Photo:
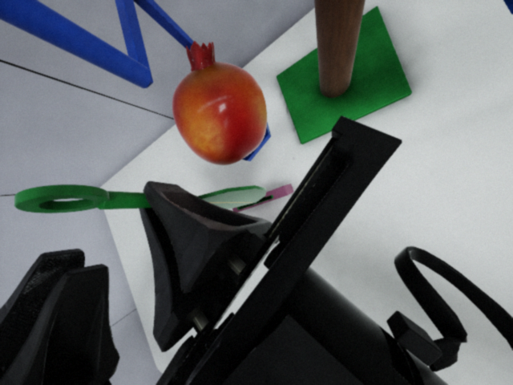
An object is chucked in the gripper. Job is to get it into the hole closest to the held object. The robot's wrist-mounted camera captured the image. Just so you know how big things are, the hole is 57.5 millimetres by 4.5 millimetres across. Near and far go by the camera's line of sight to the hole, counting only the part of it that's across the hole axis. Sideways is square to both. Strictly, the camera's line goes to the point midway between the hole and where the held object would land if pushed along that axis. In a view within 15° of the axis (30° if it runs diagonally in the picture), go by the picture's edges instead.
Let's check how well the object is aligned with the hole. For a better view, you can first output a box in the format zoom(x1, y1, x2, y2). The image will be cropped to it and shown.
zoom(50, 100, 300, 350)
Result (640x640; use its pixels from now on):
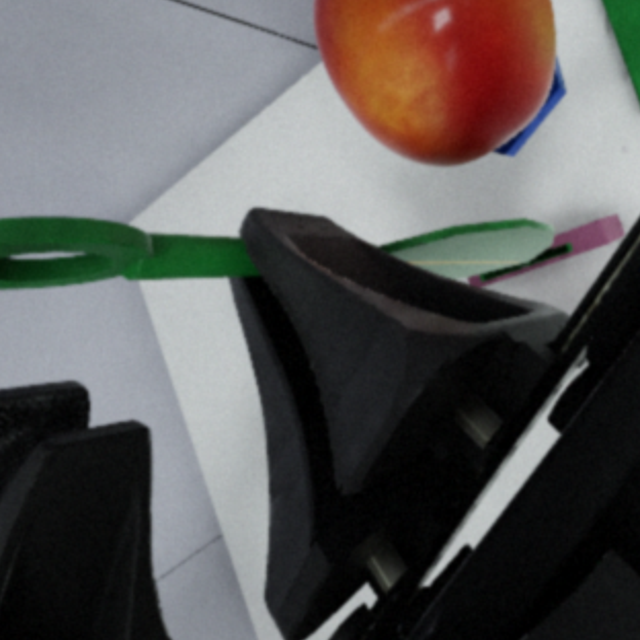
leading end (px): x=527, y=259
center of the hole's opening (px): x=523, y=263
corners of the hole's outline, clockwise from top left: x=482, y=273, x=566, y=244, x=569, y=251, x=485, y=280
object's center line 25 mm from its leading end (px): x=506, y=259
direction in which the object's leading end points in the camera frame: [0.43, 0.05, 0.90]

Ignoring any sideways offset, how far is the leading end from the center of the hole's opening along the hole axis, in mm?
Unclear from this far: probably 0 to 17 mm. A closer look would settle it.
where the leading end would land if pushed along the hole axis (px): x=531, y=257
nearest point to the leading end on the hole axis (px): x=519, y=265

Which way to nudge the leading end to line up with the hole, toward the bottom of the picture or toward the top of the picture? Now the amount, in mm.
down, 1.2 mm

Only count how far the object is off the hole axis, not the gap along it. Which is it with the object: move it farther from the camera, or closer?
Move it farther from the camera, 6.0 mm.

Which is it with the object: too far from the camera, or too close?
Too close to the camera, 6.0 mm.

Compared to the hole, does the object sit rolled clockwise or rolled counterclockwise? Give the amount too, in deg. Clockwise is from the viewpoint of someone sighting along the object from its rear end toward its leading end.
counterclockwise, 1°
